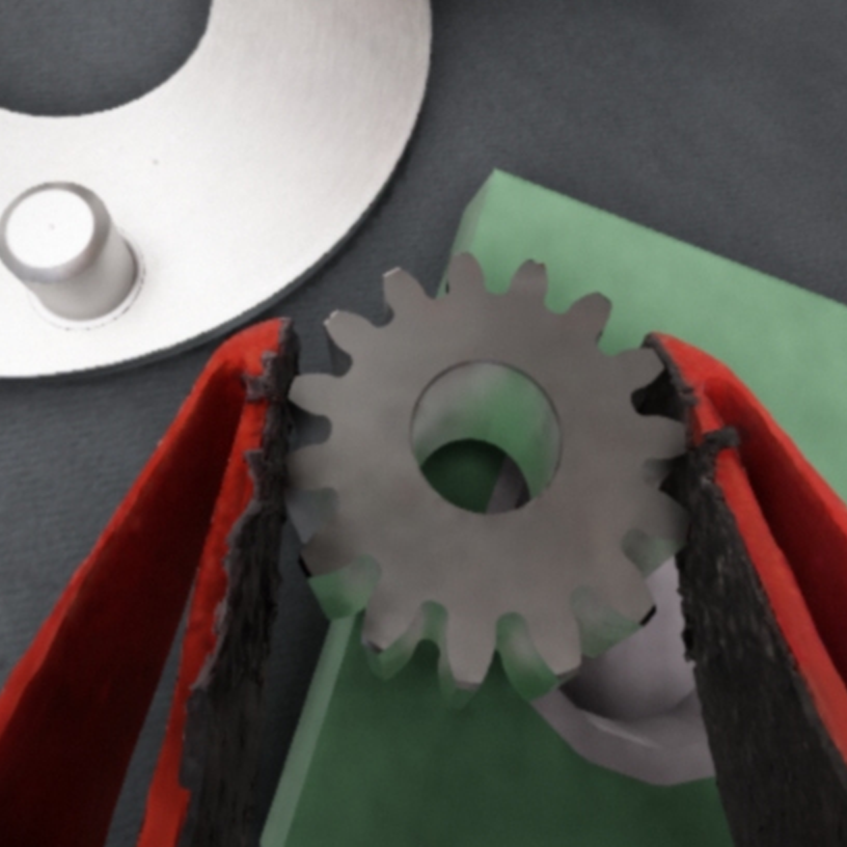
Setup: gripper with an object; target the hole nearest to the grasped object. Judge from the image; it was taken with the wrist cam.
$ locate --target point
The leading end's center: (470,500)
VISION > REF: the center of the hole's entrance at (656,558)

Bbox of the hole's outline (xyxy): [511, 397, 795, 747]
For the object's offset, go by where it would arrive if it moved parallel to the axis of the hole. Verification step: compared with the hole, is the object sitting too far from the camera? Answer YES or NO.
NO
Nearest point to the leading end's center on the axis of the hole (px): (698,564)
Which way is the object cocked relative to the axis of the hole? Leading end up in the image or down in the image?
Down
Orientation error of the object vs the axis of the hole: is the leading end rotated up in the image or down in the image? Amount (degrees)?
Down, 13°
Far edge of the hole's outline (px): (796,573)
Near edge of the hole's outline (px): (509,541)
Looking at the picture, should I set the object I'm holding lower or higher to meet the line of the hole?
lower
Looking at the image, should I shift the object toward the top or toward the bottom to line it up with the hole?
Shift it toward the bottom of the image.
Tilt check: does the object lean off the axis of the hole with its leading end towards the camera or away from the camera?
Away
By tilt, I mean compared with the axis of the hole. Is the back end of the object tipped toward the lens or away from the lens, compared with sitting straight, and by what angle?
Toward the lens, 12°
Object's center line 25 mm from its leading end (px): (485,434)
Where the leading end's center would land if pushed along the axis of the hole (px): (449,500)
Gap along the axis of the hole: 11.9 mm
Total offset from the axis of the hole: 31.1 mm
